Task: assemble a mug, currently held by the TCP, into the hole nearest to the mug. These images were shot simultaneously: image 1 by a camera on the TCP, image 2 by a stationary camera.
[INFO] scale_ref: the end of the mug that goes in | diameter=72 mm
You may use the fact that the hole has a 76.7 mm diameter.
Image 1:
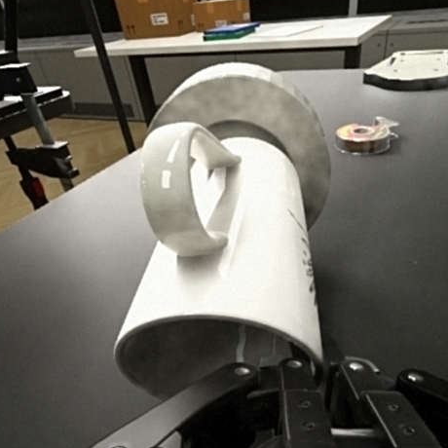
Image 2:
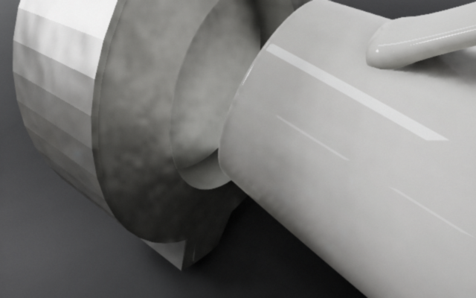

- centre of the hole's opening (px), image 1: x=235, y=183
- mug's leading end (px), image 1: x=244, y=189
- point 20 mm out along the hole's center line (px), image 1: x=232, y=197
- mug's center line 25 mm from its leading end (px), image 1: x=240, y=215
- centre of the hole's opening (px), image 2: x=245, y=95
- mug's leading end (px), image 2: x=278, y=96
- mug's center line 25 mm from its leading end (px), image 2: x=338, y=131
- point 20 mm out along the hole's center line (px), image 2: x=293, y=113
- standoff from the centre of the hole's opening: 10 mm
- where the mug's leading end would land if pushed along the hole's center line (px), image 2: x=255, y=88
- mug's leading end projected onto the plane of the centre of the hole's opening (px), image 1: x=245, y=183
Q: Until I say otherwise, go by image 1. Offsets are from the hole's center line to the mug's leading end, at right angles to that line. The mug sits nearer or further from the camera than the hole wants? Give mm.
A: Nearer, 2 mm.
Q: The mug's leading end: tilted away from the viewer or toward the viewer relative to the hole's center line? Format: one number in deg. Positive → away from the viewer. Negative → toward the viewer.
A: -10
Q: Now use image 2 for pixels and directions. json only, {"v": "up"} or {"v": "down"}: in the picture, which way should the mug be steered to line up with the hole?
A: {"v": "down"}
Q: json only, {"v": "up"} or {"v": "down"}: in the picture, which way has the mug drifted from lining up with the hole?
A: {"v": "up"}
